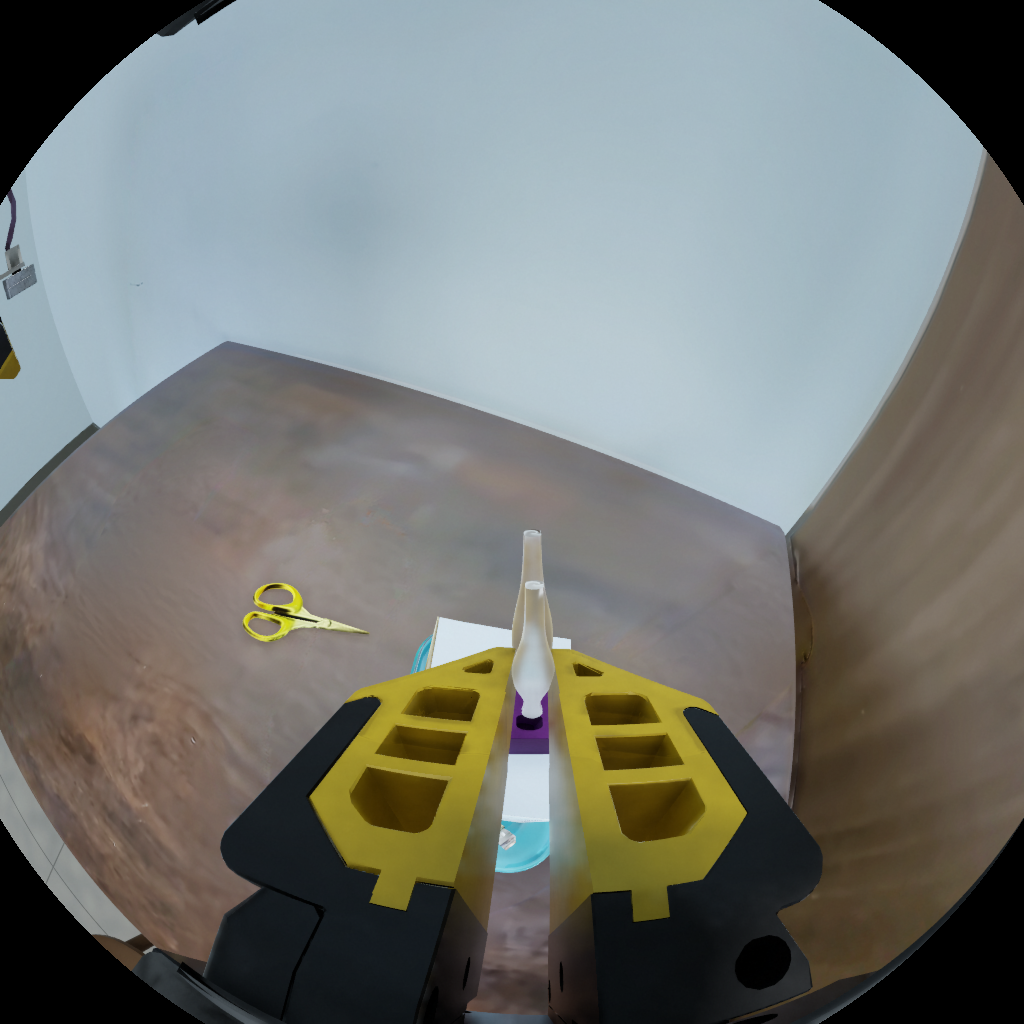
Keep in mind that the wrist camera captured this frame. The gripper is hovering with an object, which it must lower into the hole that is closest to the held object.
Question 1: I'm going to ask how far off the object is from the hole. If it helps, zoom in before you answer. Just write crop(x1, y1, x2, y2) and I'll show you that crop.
crop(470, 660, 580, 770)
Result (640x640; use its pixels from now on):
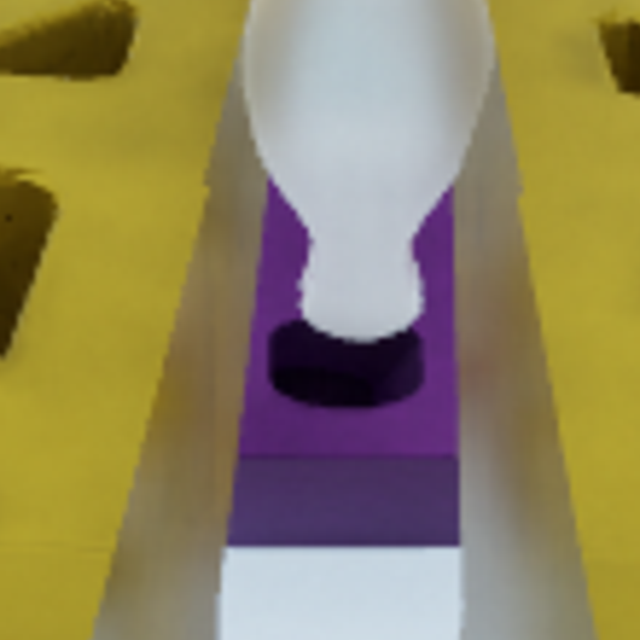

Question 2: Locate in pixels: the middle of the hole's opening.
(346, 361)

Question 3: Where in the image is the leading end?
(360, 319)

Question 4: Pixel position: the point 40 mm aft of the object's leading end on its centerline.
(363, 81)

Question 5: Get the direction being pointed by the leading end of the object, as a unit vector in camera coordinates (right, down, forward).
[0.04, 0.67, 0.74]

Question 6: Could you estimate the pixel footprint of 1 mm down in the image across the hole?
15.4

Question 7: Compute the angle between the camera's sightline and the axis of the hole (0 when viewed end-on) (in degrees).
17 deg

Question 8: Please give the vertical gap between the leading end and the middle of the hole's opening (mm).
17.2 mm

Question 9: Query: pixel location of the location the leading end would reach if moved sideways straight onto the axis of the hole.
(404, 290)

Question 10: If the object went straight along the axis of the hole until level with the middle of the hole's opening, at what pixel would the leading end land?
(306, 387)

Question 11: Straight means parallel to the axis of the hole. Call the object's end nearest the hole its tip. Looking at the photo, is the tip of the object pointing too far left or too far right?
It's pointing too far right.

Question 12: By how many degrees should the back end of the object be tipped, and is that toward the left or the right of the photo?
11°, toward the right.

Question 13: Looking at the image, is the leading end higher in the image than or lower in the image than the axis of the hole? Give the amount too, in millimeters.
lower, 1.7 mm

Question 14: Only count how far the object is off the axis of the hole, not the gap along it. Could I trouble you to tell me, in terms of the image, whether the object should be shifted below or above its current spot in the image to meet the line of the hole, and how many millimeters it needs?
Above, 1.7 mm
